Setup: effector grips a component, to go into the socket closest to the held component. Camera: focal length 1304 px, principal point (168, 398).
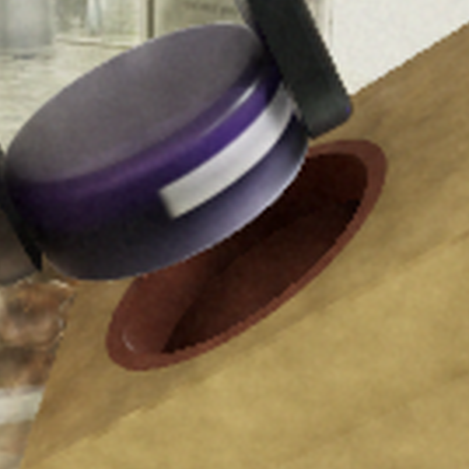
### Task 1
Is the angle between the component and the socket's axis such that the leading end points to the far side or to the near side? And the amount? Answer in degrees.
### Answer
Far side, 7 deg
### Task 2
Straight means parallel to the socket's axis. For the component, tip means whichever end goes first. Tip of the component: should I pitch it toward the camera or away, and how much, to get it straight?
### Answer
Toward, 7°
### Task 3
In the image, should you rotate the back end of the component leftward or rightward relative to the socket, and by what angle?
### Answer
Leftward, 9°
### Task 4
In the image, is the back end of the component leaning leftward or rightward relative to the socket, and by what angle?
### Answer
Rightward, 9°
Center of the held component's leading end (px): (175, 191)
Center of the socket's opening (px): (240, 250)
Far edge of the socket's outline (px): (209, 212)
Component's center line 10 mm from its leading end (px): (143, 131)
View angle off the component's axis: 65 deg
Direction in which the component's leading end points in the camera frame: [0.43, 0.73, 0.53]
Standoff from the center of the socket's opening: 12.9 mm
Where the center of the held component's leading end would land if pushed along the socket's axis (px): (229, 261)
